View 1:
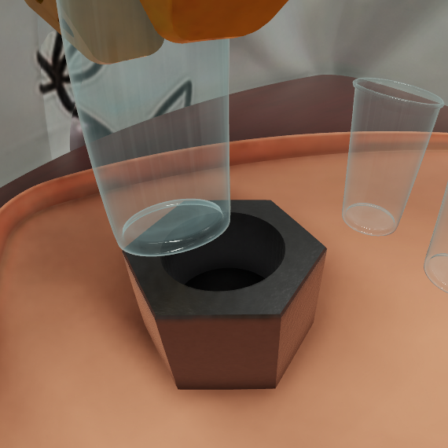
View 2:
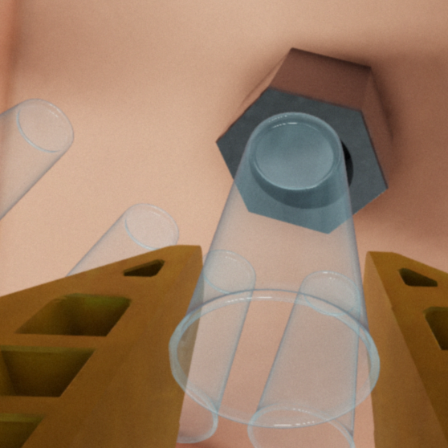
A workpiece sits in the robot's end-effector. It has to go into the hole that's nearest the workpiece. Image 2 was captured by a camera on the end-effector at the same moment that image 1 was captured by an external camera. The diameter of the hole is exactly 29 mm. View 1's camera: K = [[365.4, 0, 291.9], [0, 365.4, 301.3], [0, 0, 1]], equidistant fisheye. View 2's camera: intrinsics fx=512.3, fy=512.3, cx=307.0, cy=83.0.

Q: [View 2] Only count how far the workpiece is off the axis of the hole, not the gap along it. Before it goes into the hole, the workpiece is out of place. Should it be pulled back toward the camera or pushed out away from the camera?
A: Pushed out

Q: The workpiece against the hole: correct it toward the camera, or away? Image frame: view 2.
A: away

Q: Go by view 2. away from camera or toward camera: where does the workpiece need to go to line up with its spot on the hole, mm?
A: away from camera, 10.9 mm

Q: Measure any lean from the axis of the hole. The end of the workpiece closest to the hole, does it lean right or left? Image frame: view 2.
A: It leans left.
